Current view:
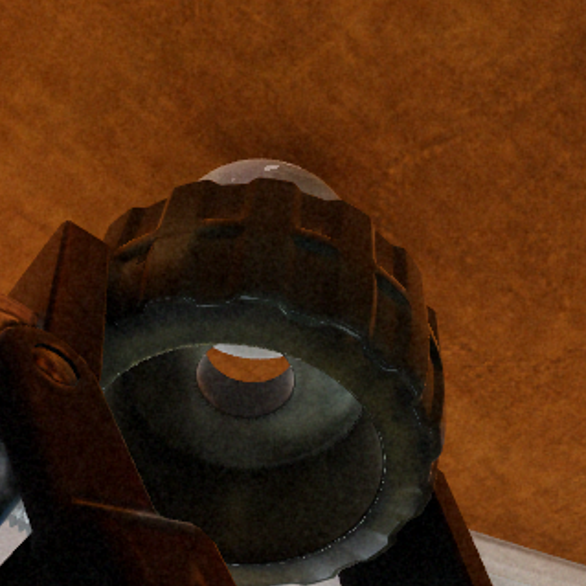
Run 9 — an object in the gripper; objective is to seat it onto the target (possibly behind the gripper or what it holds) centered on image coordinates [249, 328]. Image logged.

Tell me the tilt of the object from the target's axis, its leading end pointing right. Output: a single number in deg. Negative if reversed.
0
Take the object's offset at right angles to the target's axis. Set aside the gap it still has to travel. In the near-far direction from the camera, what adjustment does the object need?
Move it farther from the camera.
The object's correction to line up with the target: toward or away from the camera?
Away
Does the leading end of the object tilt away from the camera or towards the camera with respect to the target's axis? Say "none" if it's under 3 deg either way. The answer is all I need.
Away
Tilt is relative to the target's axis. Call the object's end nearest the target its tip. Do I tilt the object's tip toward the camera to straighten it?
Yes.
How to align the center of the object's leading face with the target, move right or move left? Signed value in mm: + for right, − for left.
-0.6
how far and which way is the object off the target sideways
0.6 mm right
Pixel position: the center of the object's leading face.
(250, 342)
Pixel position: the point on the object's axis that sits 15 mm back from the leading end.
(241, 400)
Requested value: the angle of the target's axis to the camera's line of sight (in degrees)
45
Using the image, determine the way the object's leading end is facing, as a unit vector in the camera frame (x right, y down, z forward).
[0.14, -0.47, 0.87]
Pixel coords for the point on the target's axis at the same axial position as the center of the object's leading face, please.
(245, 353)
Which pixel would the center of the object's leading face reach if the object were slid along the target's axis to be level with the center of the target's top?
(254, 317)
